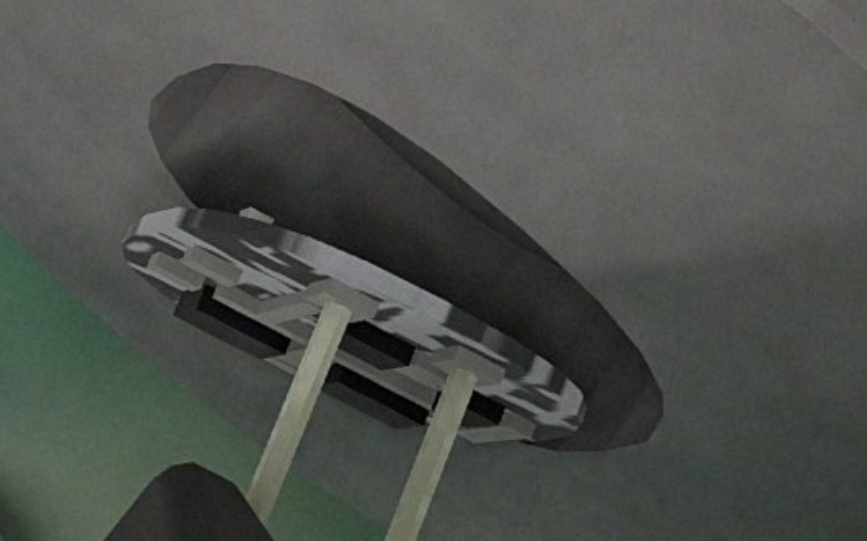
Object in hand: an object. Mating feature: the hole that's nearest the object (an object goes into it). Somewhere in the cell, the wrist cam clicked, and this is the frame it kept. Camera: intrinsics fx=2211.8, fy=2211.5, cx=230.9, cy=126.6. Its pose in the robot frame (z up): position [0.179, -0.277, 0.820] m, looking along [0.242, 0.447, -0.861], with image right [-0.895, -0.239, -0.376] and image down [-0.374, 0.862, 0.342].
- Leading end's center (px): [362, 298]
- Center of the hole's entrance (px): [395, 268]
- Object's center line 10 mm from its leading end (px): [293, 469]
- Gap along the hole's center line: 1.8 mm
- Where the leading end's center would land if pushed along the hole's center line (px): [380, 272]
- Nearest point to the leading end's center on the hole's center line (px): [376, 294]
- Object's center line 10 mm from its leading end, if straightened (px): [259, 445]

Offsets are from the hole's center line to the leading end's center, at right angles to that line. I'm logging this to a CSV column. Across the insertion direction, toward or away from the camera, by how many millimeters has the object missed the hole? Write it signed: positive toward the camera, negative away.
-1.8

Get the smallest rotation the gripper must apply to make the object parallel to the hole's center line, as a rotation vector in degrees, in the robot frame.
[7, 8, -7]

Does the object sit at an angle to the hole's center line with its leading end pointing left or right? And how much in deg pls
12.4° left

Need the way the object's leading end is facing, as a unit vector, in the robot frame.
[0.06, -0.70, -0.71]

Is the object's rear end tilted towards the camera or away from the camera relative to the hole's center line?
Away

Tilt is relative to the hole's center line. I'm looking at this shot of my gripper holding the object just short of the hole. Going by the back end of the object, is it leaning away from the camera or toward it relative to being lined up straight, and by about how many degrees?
Away from the camera, 5.0°

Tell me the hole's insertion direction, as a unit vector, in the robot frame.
[-0.13, -0.60, -0.79]

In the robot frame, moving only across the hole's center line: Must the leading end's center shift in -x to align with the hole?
Yes
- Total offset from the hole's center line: 1.8 mm
